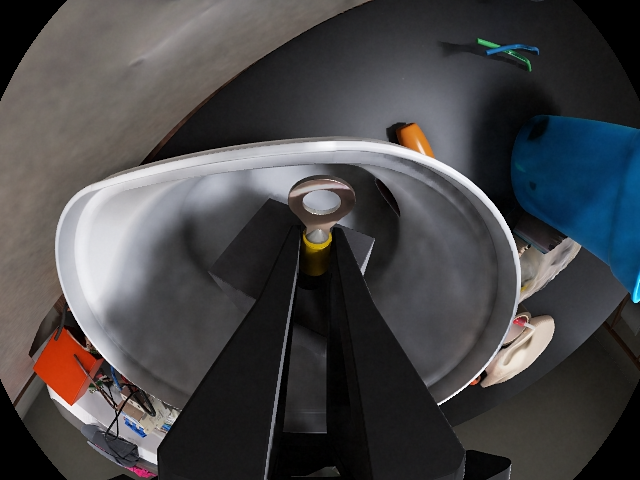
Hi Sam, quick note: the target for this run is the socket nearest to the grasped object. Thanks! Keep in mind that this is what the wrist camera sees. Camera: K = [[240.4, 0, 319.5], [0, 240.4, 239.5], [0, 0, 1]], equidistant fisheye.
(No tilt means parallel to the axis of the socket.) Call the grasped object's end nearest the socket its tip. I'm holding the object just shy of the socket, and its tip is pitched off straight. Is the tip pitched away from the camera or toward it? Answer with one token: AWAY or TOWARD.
AWAY
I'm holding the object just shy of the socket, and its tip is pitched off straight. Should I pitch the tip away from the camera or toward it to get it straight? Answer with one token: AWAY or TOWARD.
TOWARD
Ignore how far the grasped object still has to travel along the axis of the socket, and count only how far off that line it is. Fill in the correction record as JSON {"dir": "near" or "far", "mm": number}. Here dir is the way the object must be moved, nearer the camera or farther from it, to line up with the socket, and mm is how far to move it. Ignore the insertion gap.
{"dir": "near", "mm": 1.3}
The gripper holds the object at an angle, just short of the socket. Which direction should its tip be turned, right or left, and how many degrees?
Right, 4 degrees
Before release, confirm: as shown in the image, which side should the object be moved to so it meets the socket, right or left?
Left
